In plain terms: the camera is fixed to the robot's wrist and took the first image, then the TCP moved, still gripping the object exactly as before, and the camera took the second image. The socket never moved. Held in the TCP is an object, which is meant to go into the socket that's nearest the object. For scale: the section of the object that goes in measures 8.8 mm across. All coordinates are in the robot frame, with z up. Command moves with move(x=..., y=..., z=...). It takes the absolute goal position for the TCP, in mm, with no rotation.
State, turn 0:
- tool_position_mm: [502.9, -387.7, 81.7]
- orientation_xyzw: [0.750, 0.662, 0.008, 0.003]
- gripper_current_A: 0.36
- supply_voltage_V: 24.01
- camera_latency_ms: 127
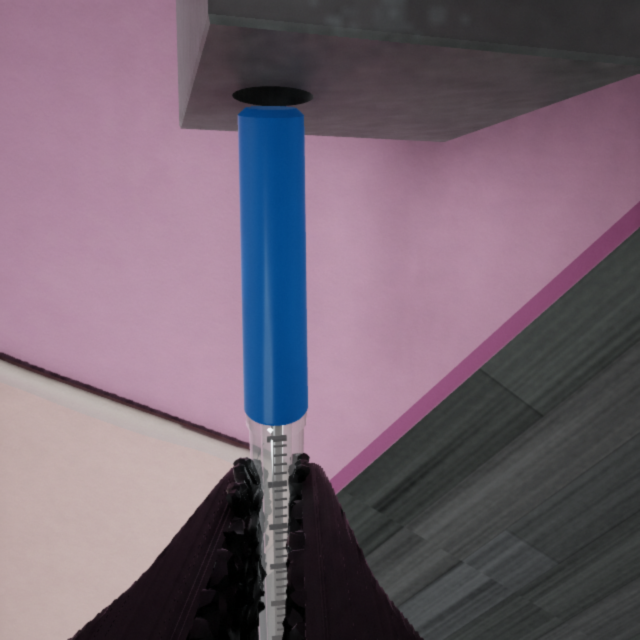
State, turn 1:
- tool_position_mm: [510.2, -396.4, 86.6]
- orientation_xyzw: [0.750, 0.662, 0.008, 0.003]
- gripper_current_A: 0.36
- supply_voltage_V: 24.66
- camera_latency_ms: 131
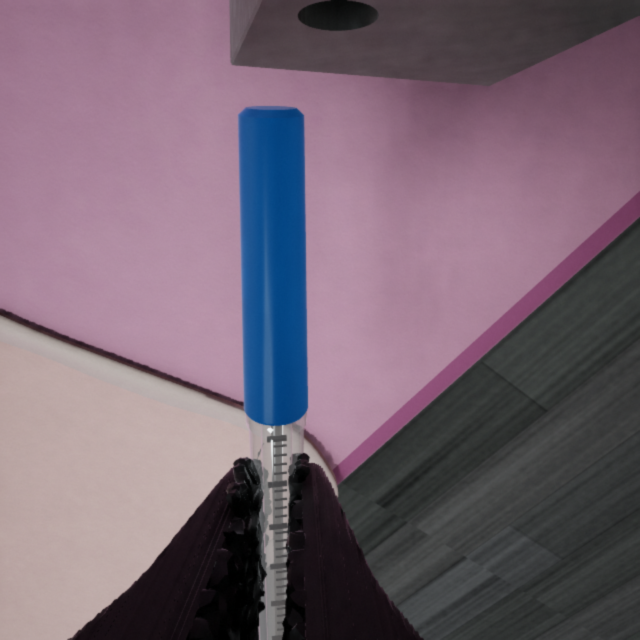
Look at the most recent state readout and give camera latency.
131 ms

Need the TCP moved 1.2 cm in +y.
move(x=510.2, y=-384.4, z=86.6)

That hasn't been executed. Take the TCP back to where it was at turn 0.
move(x=502.9, y=-387.7, z=81.7)
